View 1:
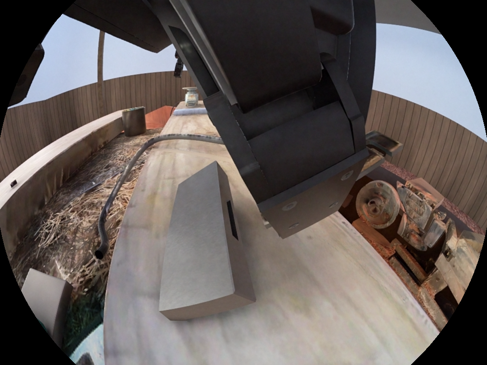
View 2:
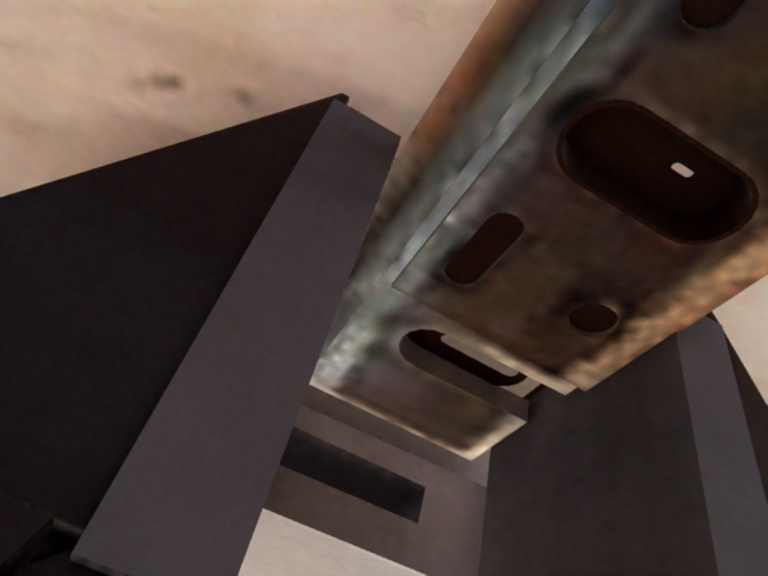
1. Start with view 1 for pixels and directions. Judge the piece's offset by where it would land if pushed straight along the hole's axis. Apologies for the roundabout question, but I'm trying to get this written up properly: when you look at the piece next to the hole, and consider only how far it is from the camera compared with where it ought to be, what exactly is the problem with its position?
It's too far from the camera
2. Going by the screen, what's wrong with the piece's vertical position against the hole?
It's low
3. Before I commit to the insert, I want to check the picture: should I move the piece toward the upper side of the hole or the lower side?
Move it toward the upper side in the picture.
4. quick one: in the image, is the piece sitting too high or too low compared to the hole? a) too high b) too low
b
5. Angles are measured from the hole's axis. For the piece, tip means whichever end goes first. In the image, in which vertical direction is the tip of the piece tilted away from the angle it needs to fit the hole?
Up
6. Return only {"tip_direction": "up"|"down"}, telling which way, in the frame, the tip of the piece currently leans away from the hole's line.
{"tip_direction": "up"}
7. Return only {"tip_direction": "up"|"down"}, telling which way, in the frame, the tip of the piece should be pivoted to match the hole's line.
{"tip_direction": "down"}
